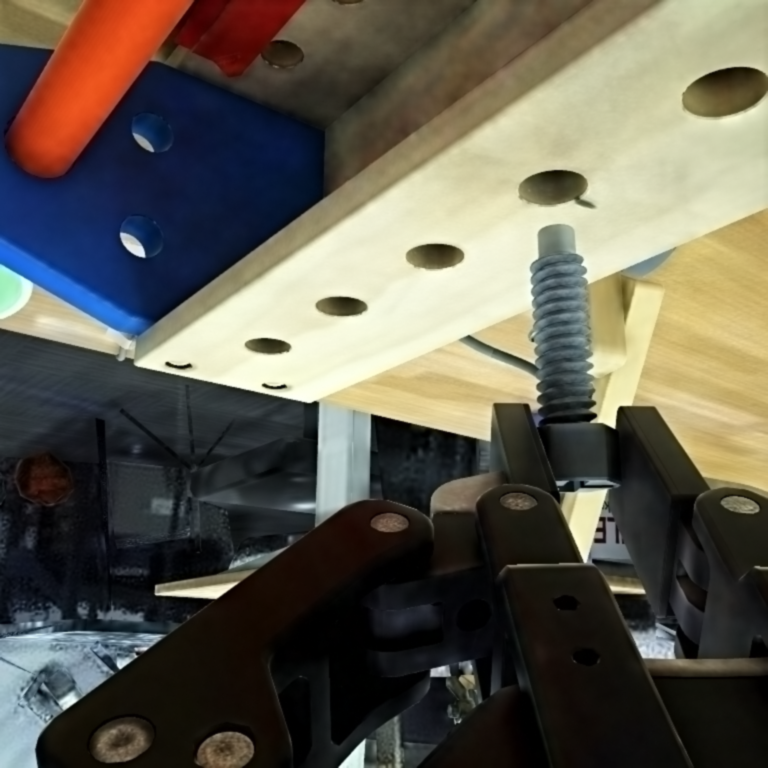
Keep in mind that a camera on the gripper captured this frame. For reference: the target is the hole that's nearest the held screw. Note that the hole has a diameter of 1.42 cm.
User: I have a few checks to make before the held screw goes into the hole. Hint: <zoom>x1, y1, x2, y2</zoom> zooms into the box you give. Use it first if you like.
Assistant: <zoom>320, 10, 740, 430</zoom>
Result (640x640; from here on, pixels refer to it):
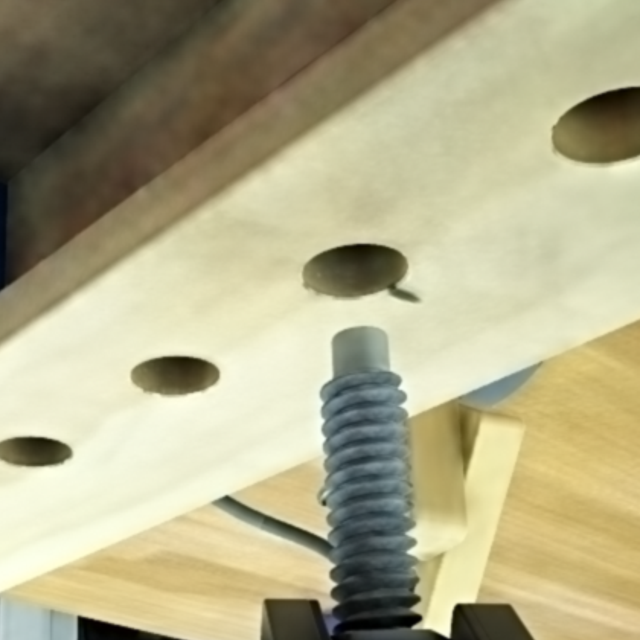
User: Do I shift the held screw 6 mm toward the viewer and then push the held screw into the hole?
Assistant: No. That move goes the wrong way. Tilt the held screw's back end 4 deg toward the viewer, pivoting on its leading end. Move the held screw 6 mm away from the viewer. Then push it straight in.
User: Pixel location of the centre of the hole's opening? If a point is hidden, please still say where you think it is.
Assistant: (354, 272)
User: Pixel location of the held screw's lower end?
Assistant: (359, 335)
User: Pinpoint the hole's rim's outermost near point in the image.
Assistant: (353, 245)
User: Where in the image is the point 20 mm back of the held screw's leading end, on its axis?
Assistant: (368, 481)
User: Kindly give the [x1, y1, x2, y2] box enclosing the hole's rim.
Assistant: [302, 244, 408, 299]
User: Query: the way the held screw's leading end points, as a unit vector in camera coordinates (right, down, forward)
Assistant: [-0.01, -0.97, 0.25]
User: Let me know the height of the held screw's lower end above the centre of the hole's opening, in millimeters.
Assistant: 13
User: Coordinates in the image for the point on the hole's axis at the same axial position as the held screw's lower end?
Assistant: (359, 356)
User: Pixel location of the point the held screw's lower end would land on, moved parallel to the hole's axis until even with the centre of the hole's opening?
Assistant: (354, 250)
